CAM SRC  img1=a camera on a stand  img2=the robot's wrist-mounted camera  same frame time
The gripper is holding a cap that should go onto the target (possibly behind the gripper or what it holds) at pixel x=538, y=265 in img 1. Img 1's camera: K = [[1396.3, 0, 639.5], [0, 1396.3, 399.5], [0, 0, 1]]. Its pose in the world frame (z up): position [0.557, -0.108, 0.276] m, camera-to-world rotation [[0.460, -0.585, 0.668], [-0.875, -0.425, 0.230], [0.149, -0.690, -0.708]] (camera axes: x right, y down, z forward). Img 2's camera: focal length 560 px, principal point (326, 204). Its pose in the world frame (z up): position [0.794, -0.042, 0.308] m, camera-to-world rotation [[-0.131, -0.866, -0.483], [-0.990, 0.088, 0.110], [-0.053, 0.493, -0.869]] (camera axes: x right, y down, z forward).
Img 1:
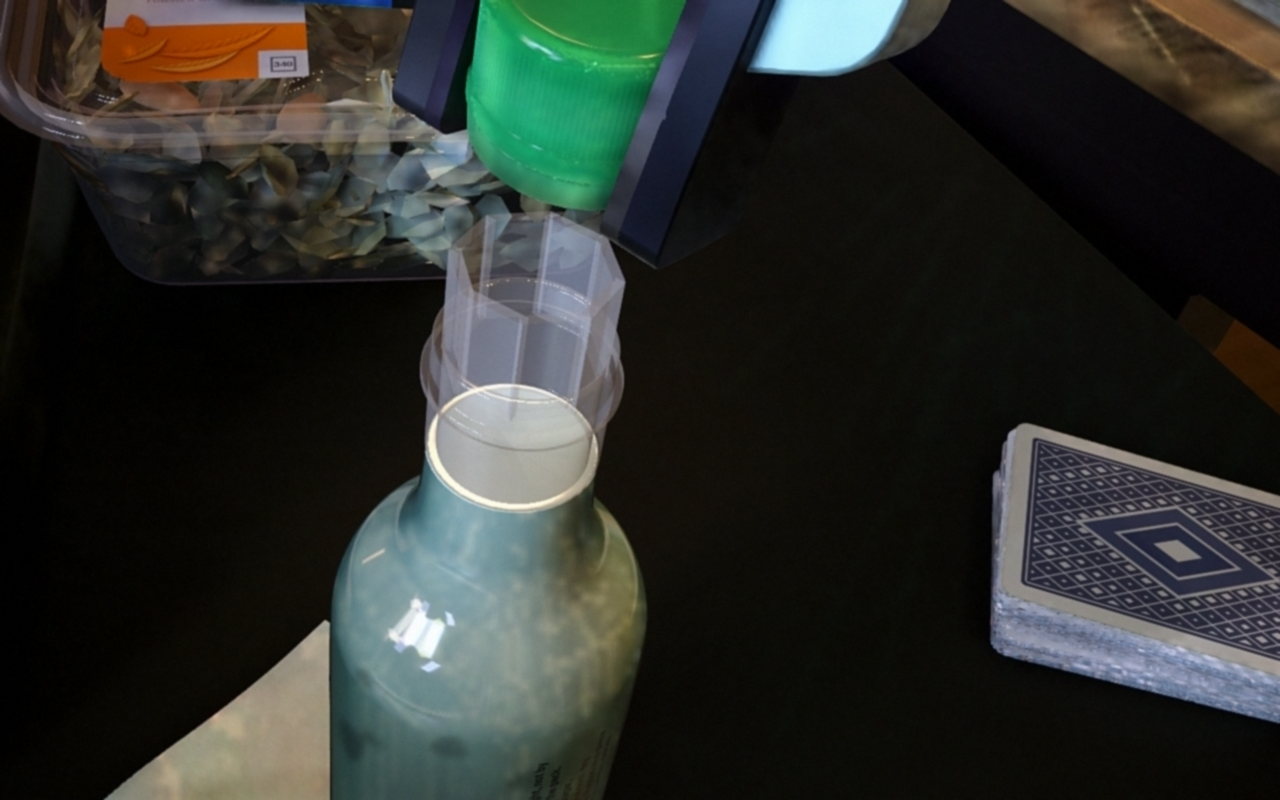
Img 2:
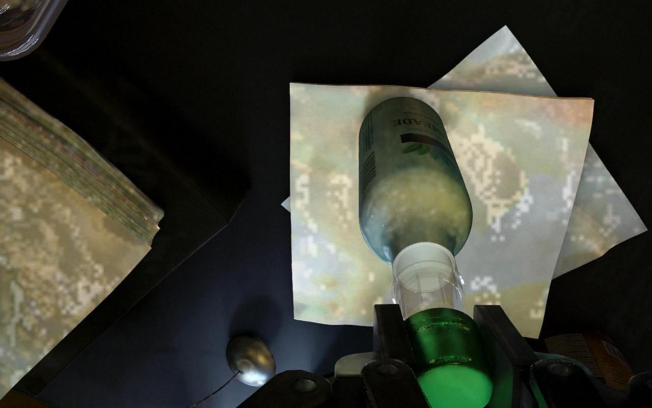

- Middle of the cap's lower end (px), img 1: (577, 135)
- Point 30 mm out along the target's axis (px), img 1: (567, 41)
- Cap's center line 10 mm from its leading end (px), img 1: (590, 64)
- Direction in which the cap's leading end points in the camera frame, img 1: [-0.18, 0.63, 0.76]
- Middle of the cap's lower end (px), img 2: (435, 338)
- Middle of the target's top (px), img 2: (434, 326)
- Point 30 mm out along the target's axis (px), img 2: (447, 401)
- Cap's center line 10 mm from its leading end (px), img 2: (442, 365)
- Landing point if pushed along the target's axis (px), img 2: (430, 308)
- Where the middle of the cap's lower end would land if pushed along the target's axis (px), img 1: (563, 229)

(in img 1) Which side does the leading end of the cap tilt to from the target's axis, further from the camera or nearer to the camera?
Further

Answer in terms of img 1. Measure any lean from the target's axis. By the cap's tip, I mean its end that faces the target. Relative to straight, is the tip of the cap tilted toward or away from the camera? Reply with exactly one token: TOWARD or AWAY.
AWAY

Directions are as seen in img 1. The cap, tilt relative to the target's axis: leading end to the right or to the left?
Left

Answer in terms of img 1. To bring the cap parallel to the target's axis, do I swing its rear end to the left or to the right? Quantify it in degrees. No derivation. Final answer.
1.9° left

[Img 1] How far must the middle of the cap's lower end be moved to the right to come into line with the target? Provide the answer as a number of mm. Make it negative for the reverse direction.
-2.4

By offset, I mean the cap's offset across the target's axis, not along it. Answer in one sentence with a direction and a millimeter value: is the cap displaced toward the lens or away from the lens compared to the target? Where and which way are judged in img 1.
It is displaced 7.3 mm away from the lens.

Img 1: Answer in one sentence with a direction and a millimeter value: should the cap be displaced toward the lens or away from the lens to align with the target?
It should be displaced 7.3 mm toward the lens.

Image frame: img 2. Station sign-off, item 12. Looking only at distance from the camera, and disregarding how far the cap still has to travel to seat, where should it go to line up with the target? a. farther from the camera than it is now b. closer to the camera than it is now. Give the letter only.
a
